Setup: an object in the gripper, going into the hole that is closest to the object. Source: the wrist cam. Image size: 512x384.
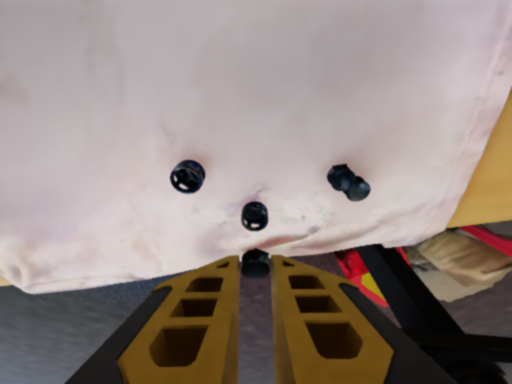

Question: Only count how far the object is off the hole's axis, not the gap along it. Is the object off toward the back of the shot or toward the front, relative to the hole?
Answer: Toward the back
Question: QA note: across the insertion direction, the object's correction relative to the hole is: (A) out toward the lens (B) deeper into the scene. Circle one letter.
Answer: A
